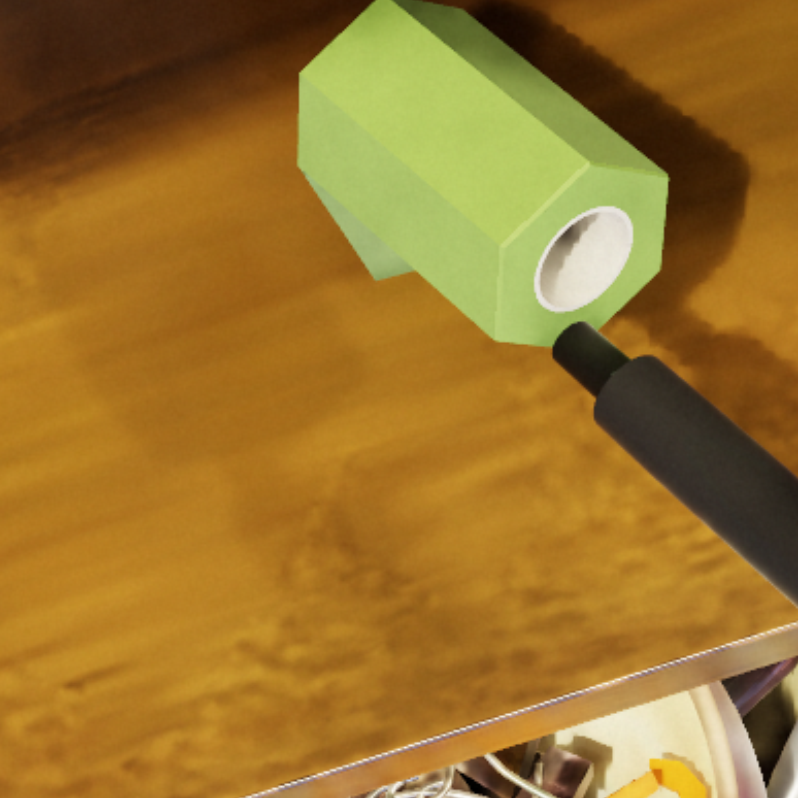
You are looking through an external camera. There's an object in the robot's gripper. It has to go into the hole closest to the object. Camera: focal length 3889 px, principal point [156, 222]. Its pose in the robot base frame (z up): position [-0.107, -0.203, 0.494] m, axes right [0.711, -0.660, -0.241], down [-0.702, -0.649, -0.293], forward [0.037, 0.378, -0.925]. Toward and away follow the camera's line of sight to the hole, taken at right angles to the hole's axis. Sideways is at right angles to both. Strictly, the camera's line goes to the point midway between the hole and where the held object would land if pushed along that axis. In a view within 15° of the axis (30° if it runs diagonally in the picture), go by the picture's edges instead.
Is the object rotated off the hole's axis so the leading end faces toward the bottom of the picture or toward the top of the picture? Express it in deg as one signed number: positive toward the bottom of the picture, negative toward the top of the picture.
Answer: 0
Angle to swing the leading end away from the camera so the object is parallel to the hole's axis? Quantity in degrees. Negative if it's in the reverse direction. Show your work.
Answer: If it were straight, the object would be seen about 54° from end-on
It's seen about 59° from end-on
Its rear end leans 59 - 54 = 5° further from the camera, so its leading end points nearer to the camera
Answer: 5
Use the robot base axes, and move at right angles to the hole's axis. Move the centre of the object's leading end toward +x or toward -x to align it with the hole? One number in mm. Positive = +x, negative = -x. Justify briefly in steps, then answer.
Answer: Move toward the bottom of the picture ≈ -8.2 mm, along [-0.99, -0.04, -0.12]
Move further from the camera ≈ -3.9 mm, along [0.12, -0.33, -0.94]
x: -8.2 × -0.99 + -3.9 × 0.12 = 7.6 mm
Answer: 7.6
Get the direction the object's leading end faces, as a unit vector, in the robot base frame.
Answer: [0.00, 0.97, -0.25]
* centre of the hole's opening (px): [584, 259]
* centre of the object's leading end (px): [570, 340]
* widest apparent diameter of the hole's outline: 113 px
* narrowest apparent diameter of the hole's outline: 67 px
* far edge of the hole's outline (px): [609, 281]
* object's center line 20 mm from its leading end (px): [684, 442]
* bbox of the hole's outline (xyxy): [539, 211, 628, 307]
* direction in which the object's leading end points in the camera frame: [-0.58, -0.55, 0.59]
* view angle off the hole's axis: 54°
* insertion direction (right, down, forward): [-0.54, -0.52, 0.66]
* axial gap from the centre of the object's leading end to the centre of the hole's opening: 3.2 mm
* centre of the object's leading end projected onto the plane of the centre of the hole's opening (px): [553, 325]
